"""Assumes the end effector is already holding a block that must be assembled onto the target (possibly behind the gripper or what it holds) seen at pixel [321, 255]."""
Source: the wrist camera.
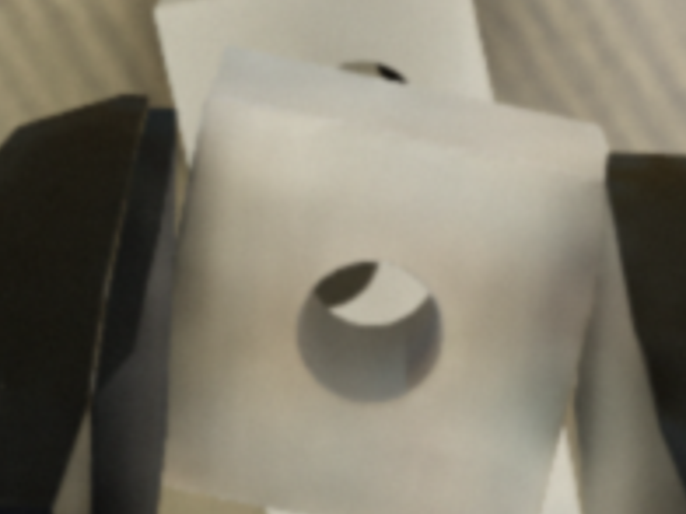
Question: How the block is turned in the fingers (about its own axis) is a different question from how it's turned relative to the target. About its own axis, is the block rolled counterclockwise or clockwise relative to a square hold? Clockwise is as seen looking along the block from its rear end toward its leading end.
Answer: clockwise

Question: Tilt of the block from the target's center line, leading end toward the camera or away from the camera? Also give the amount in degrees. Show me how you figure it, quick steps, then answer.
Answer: Leading end at [373, 261]
10 mm back along its center line: [372, 308]
If it were straight, that would be at [371, 309]
The difference has a component of 1.0 px toward the camera
At about 13.13 px/mm, that's 1.0 / 13.13 = 0.1 mm
Its rear end leans asin(0.1 / 10) = 1° that way, so its leading end points away from the camera
Final answer: away, 1 degree
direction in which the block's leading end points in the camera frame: [-0.01, -0.10, 0.99]
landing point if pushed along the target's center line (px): [373, 255]
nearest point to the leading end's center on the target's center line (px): [320, 261]
